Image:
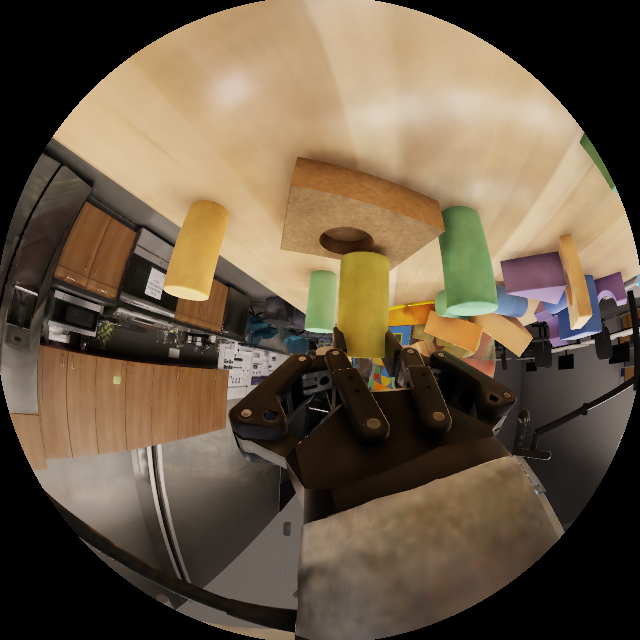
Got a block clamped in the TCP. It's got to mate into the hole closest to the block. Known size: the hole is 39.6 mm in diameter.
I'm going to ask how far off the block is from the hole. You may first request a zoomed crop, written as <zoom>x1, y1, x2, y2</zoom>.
<zoom>250, 200, 430, 380</zoom>
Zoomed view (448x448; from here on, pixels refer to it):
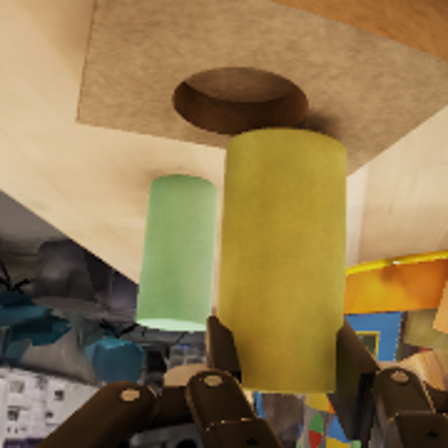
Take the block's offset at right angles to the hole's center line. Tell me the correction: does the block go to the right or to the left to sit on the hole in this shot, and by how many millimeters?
To the left, 14.2 millimeters
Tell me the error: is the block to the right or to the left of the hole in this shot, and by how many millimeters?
To the right, 14.2 millimeters
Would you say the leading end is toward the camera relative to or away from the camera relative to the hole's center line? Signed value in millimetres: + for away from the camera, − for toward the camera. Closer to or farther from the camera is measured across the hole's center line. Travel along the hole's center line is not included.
17.1
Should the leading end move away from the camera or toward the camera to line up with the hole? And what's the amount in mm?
toward, 17.1 mm
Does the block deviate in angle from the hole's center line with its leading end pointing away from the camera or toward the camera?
toward
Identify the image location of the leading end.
[286, 148]
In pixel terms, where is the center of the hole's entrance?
[240, 105]
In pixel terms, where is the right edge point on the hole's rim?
[308, 108]
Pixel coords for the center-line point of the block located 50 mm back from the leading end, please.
[279, 308]
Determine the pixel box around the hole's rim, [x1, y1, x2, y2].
[172, 67, 308, 136]
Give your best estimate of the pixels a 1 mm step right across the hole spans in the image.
3.4
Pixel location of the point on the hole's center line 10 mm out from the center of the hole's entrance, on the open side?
[239, 135]
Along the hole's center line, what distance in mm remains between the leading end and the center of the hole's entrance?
4.9 mm
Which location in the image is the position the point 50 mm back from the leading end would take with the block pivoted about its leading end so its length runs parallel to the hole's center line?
[281, 305]
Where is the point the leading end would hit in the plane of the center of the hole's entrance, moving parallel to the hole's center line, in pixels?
[286, 134]
